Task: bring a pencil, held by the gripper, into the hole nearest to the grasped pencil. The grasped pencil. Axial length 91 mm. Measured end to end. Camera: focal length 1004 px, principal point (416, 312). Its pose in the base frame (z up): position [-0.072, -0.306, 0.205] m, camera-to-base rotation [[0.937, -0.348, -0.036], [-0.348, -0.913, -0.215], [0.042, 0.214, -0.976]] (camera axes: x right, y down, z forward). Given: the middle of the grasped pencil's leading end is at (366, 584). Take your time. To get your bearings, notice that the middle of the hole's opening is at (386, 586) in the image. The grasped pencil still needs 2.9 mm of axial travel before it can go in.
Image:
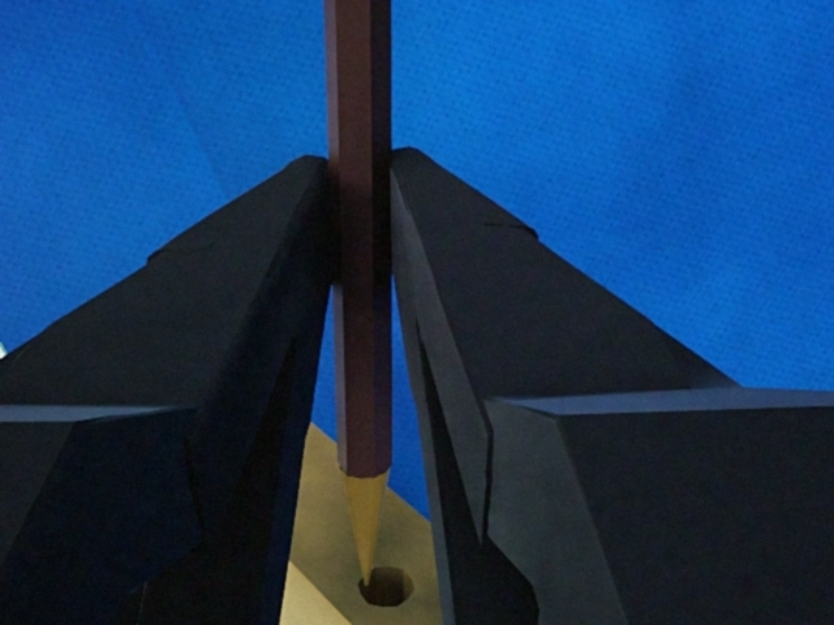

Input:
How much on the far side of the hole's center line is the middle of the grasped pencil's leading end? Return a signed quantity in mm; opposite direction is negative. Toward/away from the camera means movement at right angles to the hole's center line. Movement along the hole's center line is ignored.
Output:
-2.3
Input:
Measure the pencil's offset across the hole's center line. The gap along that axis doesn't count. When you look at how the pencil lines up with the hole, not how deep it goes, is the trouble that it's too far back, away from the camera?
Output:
No
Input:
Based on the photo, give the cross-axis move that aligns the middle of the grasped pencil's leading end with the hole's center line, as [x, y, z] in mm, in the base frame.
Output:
[2.8, -0.3, -2.2]
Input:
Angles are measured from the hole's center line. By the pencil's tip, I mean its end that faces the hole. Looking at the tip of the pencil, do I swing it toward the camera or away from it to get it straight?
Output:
Away
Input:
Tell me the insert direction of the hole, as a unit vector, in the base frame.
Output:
[-0.33, -0.89, -0.31]
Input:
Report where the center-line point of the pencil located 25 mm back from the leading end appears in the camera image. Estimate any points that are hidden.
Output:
(364, 430)
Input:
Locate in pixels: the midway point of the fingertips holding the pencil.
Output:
(361, 231)
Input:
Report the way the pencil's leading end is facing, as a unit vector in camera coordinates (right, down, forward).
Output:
[-0.01, 0.90, 0.43]
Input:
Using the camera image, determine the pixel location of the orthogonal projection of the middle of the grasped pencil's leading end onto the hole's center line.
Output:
(385, 571)
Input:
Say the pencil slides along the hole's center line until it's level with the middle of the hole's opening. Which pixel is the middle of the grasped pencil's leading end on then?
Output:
(367, 599)
